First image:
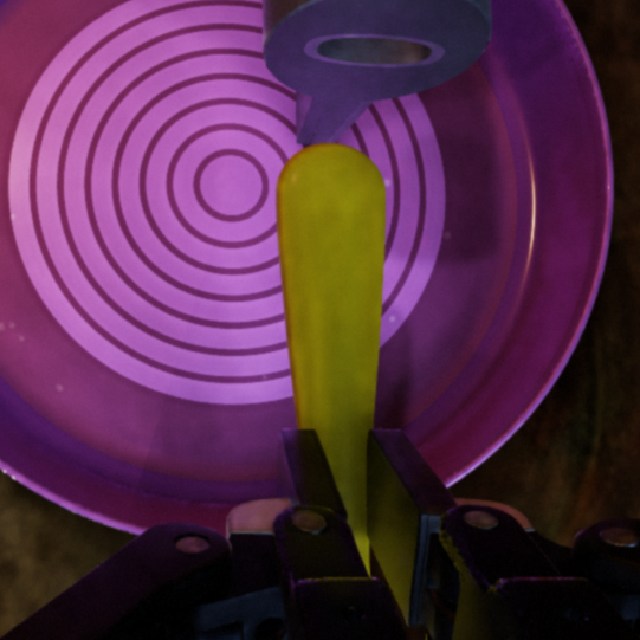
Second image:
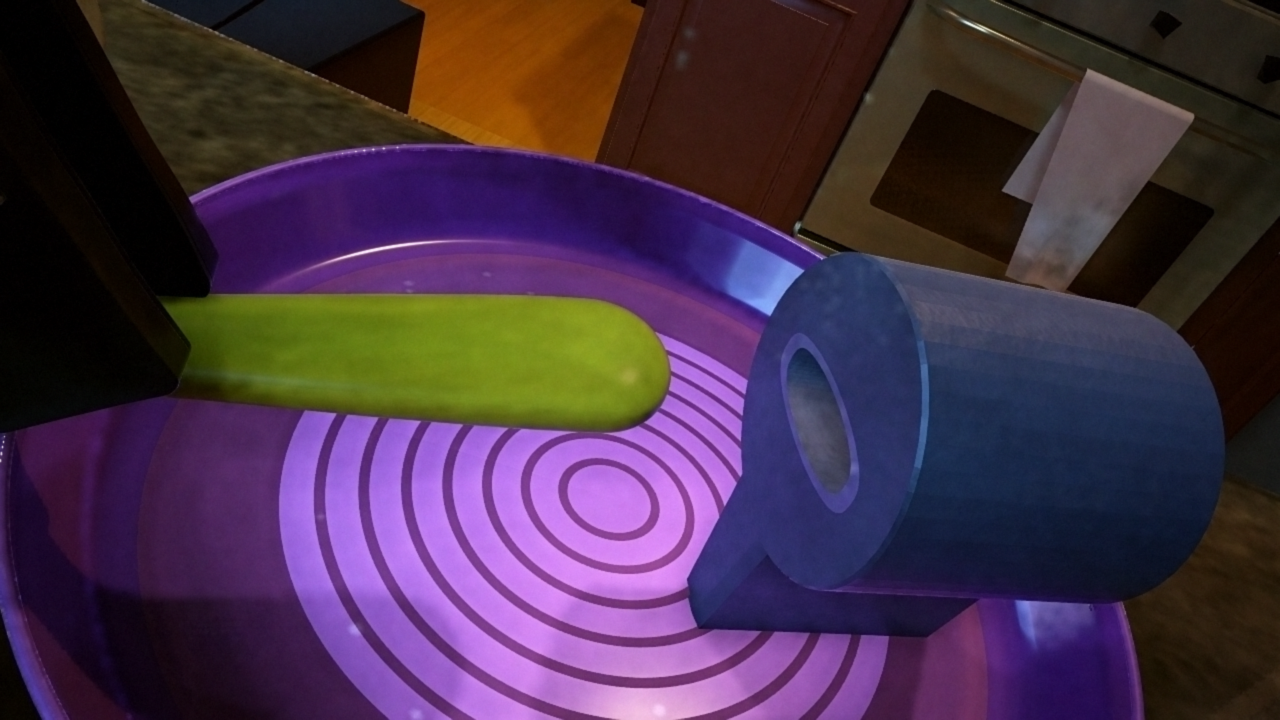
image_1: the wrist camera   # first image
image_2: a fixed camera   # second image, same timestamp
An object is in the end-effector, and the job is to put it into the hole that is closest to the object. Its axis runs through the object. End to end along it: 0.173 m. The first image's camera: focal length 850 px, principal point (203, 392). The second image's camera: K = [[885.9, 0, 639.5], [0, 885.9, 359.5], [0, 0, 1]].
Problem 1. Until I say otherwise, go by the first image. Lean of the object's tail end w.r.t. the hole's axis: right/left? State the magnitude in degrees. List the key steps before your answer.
Leading end at (329, 143)
50 mm back along its center line: (332, 384)
If it were straight, that would be at (334, 382)
The difference has a component of 2.7 px left
At about 4.98 px/mm, that's 2.7 / 4.98 = 0.5 mm
Its tail end leans asin(0.5 / 50) = 1° that way, so its leading end points right
So: left, 1°

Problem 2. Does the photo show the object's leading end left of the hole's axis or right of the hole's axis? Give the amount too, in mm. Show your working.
Leading end at (329, 143), hole at (374, 51)
Gap along the axis ≈ 19.5 mm
Pushed straight in, it lands at (328, 54)
Its miss has a component of 46.7 px left
Scale that way ≈ 4.87 px/mm
Offset = 46.7 / 4.87 = 9.6 mm
So: left, 9.6 mm

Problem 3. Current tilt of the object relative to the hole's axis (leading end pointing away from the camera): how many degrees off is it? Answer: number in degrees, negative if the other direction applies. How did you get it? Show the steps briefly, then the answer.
Leading end at (329, 143)
50 mm back along its center line: (332, 384)
If it were straight, that would be at (334, 382)
The difference has a component of 3.2 px away from the camera
At about 0.66 px/mm, that's 3.2 / 0.66 = 4.8 mm
Its tail end leans asin(4.8 / 50) = 6° that way, so its leading end points toward the camera
So: -6
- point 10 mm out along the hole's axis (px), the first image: (375, 96)
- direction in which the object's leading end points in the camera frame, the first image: [-0.01, -1.00, 0.02]
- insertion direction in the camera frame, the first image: [0.00, -0.99, 0.12]
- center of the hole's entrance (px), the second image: (816, 417)
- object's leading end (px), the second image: (668, 365)
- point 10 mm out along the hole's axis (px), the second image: (751, 409)
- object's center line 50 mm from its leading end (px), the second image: (286, 346)
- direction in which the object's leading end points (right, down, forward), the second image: [0.96, 0.05, 0.28]
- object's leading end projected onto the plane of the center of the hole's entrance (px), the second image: (790, 382)

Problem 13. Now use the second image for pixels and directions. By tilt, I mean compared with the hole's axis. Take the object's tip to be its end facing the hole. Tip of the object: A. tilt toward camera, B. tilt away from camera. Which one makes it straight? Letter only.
B
